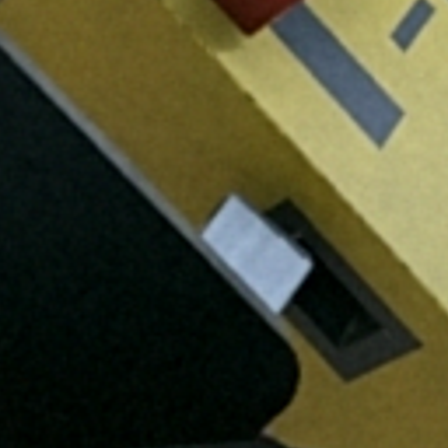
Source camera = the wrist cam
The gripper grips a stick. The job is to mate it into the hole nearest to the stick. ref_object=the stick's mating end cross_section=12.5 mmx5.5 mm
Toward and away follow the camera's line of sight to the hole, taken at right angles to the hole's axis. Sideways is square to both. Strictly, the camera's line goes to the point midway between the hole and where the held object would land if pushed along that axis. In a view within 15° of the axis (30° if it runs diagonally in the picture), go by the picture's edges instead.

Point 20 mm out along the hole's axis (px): (241, 408)
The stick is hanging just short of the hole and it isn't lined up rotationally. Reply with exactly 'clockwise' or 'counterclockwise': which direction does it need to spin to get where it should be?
clockwise
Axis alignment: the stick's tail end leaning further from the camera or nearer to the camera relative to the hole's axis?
Further
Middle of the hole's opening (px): (317, 292)
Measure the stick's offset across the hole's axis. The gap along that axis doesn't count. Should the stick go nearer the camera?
No
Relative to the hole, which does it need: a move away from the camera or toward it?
away
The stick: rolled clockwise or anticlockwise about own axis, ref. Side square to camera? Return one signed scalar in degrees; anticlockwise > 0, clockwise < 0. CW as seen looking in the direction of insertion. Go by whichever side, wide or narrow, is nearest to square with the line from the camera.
-7.0
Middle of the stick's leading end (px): (267, 229)
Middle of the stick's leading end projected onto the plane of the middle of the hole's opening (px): (279, 213)
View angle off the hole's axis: 49.3°
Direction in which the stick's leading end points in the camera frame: [0.52, -0.56, 0.65]
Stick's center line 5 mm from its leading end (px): (245, 259)
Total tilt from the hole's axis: 9.0°
